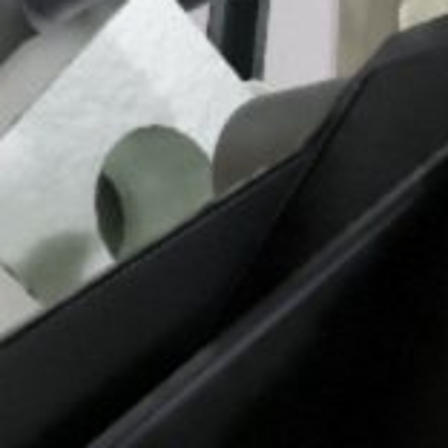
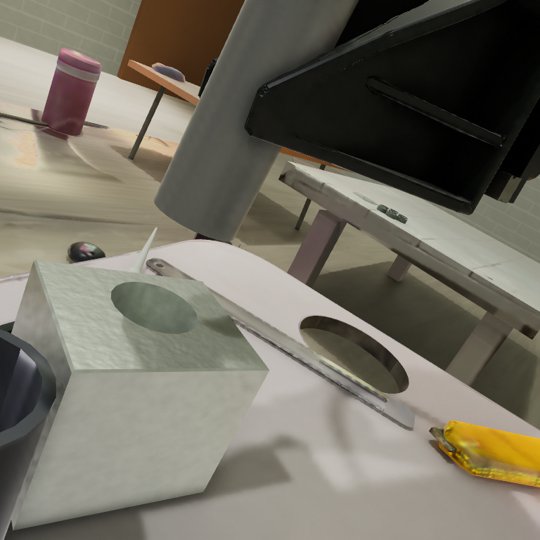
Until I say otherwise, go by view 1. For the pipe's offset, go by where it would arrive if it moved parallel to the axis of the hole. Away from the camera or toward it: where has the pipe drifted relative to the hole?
Toward it

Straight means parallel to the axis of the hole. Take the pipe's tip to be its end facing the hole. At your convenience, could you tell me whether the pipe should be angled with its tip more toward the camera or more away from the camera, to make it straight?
Toward

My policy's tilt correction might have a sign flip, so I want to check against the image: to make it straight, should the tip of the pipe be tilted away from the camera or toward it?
The tip should be tilted toward the camera.

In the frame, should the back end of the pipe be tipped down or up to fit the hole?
up
